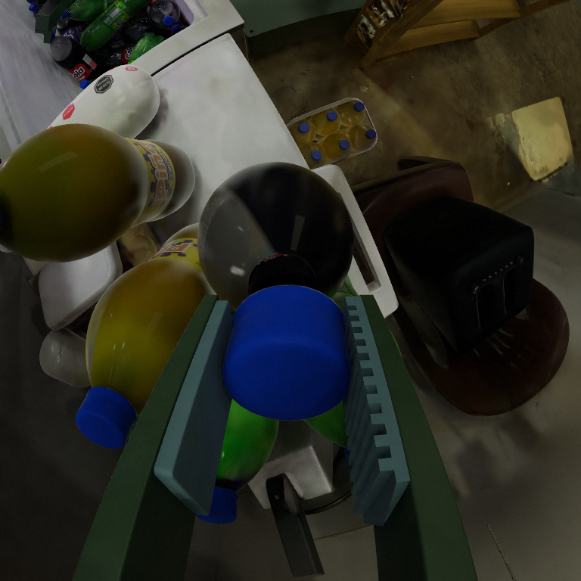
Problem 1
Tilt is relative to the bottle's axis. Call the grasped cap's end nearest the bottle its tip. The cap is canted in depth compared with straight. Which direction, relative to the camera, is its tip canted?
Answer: Toward the camera
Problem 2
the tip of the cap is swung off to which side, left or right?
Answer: right
